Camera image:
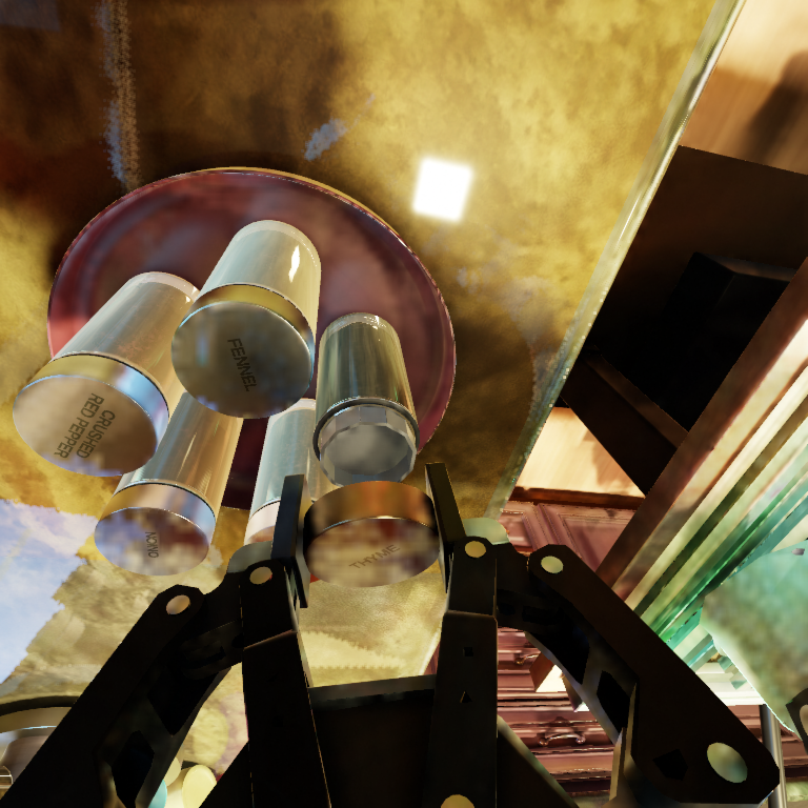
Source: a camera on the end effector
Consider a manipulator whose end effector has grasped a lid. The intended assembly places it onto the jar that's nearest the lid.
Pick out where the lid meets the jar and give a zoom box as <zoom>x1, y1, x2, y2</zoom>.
<zoom>190, 360, 440, 610</zoom>
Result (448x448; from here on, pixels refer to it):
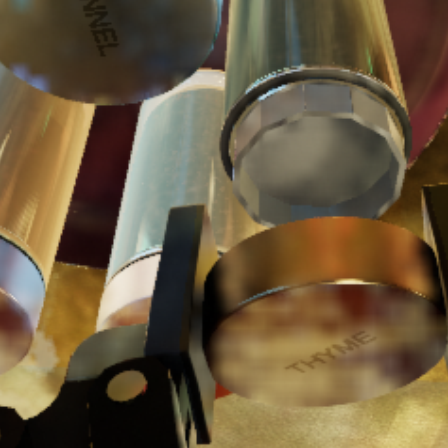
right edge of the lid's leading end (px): (441, 275)
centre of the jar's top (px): (319, 178)
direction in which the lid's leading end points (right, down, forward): [-0.12, -0.70, 0.71]
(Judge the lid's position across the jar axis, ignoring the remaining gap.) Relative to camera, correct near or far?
Far
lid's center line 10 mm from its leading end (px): (328, 337)
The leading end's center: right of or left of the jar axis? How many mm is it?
left, 1 mm
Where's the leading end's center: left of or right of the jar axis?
left
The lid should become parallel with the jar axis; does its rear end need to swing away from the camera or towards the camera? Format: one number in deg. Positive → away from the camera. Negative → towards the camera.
-9
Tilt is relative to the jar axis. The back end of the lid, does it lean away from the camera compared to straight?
Yes
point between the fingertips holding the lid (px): (321, 230)
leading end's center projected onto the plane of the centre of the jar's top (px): (316, 170)
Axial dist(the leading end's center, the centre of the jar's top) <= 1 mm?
no
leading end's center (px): (324, 287)
